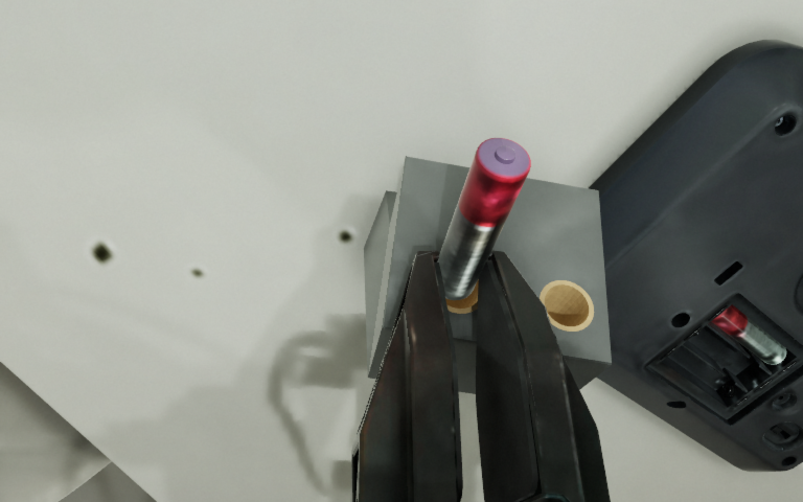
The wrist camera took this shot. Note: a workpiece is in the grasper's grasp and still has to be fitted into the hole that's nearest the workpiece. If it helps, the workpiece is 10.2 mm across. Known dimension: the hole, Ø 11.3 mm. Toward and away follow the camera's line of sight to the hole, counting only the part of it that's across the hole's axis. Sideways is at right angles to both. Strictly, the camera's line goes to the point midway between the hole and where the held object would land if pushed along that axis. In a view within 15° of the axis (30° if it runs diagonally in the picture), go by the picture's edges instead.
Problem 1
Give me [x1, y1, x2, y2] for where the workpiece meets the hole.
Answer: [350, 160, 550, 360]
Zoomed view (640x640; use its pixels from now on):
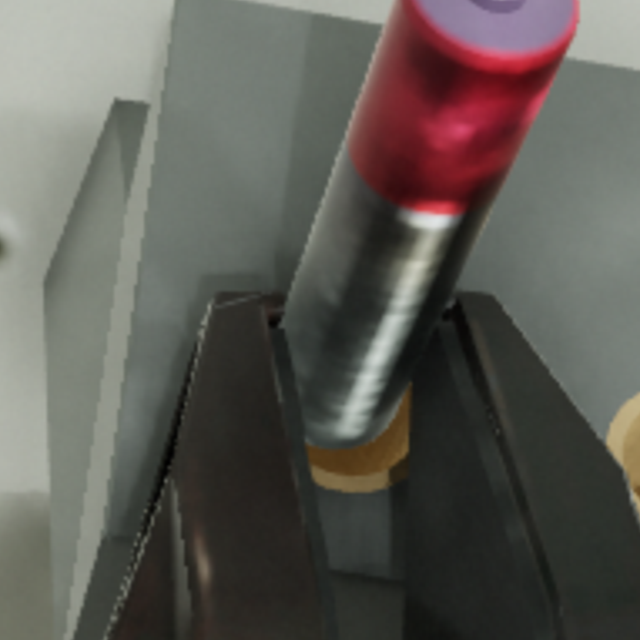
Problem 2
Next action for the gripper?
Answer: Tilt the workpiece's tail end 4.4° towards the camera, pivoting on its leading end. Move the workpiece 2 mm right and 2 mm away from the camera. Then slide it straight in.
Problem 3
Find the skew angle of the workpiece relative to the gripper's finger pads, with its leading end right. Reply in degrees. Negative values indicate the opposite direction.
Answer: +0.1
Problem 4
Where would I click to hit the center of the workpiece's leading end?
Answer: [326, 395]
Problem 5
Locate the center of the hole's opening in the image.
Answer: [346, 408]
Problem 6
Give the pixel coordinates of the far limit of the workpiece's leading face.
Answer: [351, 344]
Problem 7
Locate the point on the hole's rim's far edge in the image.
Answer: [373, 350]
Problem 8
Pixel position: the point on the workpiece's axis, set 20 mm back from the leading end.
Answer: [392, 235]
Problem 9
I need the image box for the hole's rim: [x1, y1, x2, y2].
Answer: [272, 342, 419, 476]
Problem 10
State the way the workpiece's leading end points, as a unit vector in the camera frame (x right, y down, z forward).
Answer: [-0.15, 0.57, 0.81]
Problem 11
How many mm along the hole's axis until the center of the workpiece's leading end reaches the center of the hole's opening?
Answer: 3 mm
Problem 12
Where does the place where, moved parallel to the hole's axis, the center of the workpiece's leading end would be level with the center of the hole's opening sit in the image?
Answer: [317, 415]
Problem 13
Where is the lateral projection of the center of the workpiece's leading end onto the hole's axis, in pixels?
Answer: [356, 387]
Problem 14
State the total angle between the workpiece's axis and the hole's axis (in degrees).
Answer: 4.6
